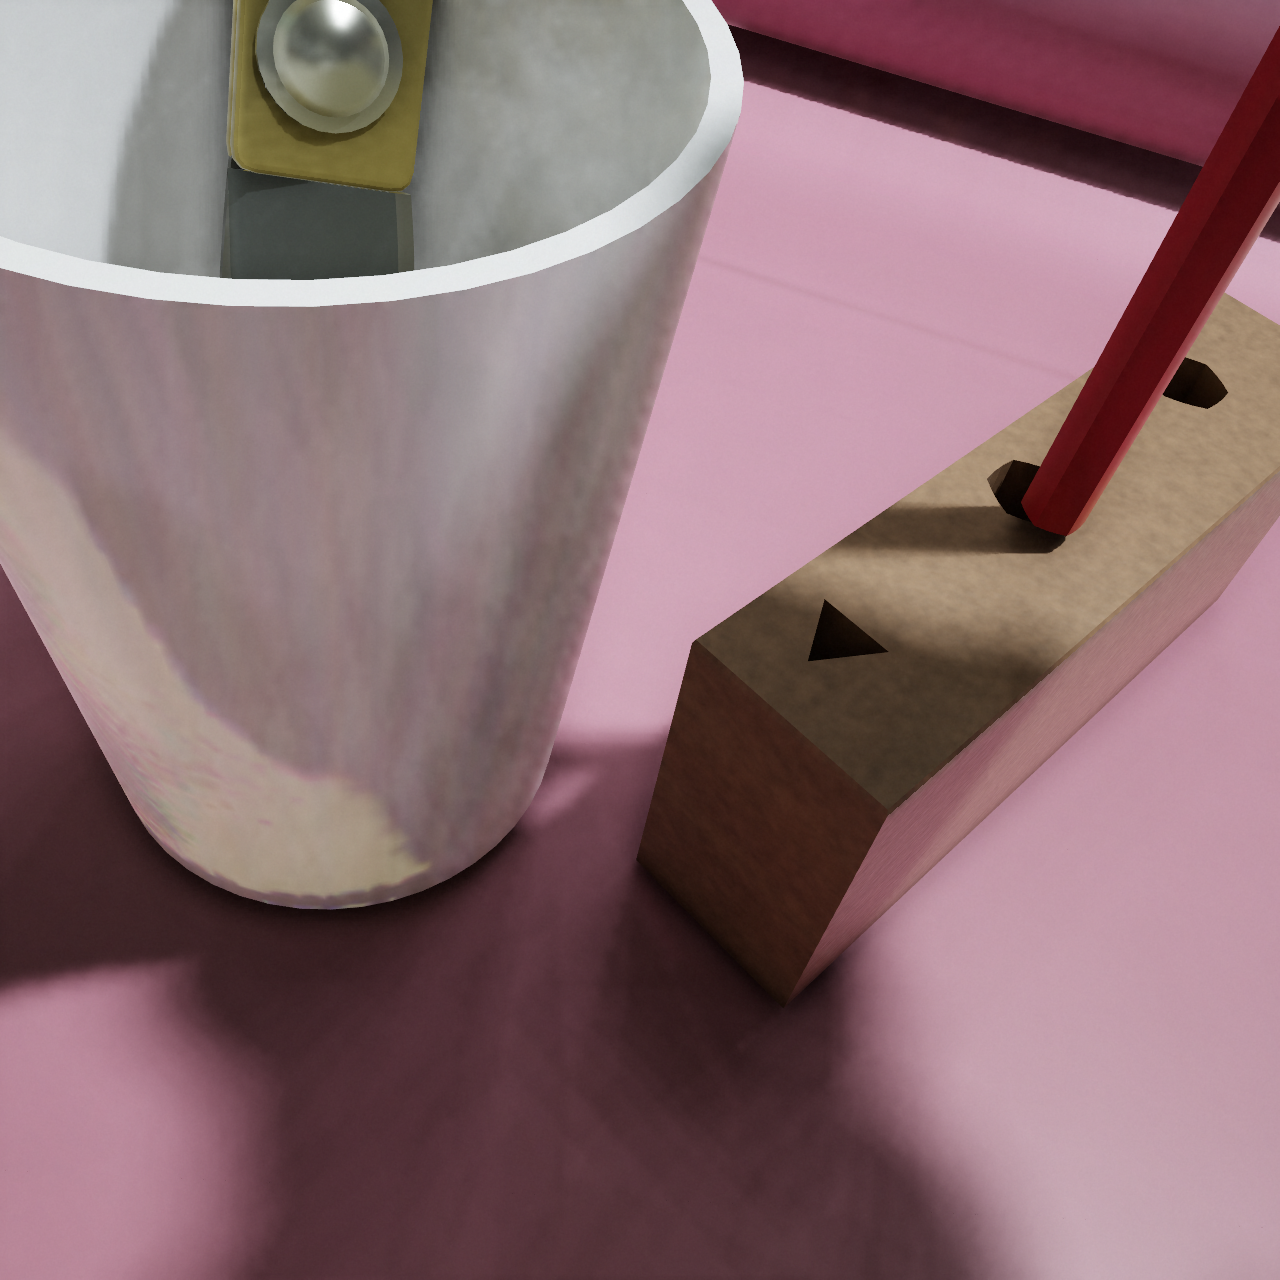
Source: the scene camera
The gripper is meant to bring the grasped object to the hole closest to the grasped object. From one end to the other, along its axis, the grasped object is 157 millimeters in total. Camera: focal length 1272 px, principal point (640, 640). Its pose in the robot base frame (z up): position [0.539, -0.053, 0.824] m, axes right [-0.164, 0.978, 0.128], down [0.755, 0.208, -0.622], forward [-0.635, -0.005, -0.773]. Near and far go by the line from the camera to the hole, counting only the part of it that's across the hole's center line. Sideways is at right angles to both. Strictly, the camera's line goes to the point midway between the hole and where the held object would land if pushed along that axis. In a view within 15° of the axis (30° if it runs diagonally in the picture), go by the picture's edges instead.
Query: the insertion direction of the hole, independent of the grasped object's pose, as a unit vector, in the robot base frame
[0.00, 0.00, -1.00]

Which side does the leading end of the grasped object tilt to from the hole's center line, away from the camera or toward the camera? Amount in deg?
Toward, 1 deg

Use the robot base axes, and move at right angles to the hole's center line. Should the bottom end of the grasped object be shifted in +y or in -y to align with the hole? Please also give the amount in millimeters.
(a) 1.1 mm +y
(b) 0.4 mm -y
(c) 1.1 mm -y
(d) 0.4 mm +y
c

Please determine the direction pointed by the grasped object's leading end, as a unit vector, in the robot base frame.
[0.01, -0.02, -1.00]

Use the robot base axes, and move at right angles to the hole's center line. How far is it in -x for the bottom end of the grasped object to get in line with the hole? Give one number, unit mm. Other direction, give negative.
+6.7

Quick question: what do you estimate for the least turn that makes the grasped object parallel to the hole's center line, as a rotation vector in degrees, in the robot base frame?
[1, 1, 0]

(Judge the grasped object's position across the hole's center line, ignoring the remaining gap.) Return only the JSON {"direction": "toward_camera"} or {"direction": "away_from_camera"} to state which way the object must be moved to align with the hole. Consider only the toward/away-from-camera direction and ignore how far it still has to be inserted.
{"direction": "away_from_camera"}

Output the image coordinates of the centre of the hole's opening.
(1033, 493)

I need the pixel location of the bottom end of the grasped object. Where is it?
(1052, 512)

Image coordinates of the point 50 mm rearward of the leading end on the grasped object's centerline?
(1253, 163)

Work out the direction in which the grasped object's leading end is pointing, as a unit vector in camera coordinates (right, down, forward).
[-0.15, 0.62, 0.77]

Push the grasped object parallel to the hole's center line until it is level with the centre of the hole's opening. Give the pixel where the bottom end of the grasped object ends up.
(1043, 529)

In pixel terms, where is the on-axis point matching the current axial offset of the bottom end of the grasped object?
(1042, 475)

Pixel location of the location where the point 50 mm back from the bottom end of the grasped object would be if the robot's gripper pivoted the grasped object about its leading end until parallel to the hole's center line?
(1241, 162)

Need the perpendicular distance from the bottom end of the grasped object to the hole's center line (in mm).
6.8 mm
